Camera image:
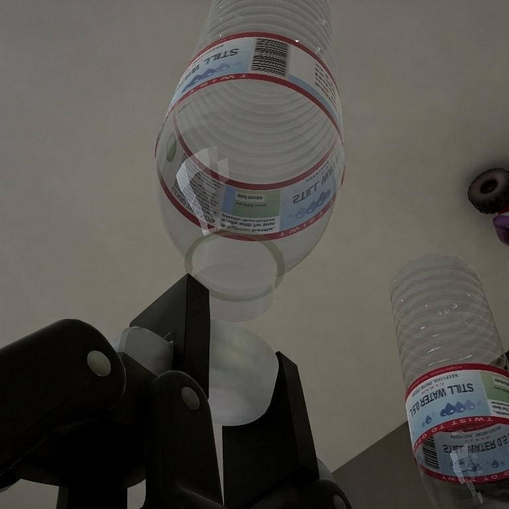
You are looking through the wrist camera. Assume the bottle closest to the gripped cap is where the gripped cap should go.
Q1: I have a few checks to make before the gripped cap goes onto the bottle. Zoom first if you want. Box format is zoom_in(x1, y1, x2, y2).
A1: zoom_in(110, 210, 320, 420)
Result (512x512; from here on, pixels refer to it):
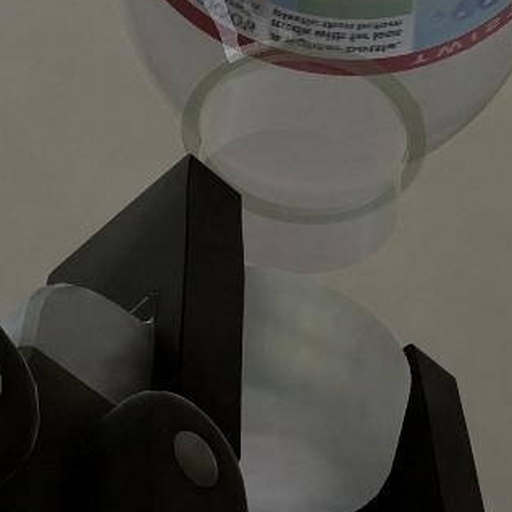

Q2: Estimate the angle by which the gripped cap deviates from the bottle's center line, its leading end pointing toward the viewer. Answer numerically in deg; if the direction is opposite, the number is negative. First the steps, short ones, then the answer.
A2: If it were straight, the gripped cap would be seen about 53° from end-on
It's seen about 56° from end-on
Its tail end leans 56 - 53 = 3° away from the viewer, so its leading end points toward the viewer
Final answer: 3

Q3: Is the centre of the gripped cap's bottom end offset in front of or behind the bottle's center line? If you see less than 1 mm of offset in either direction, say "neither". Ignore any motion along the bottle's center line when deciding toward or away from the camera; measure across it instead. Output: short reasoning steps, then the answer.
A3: Leading end at (272, 355), bottle at (295, 205)
Gap along the axis ≈ 17.0 mm
Pushed straight on, it lands at (288, 230)
Its miss has a component of 26.1 px away from the viewer
Scale that way ≈ 6.29 px/mm
Offset = 26.1 / 6.29 = 4.1 mm
Final answer: behind
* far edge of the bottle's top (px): (286, 273)
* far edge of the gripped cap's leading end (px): (263, 431)
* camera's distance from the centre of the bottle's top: 14.8 cm
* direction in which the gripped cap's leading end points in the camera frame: [0.19, -0.68, 0.71]
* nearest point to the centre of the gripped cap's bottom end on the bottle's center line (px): (279, 329)
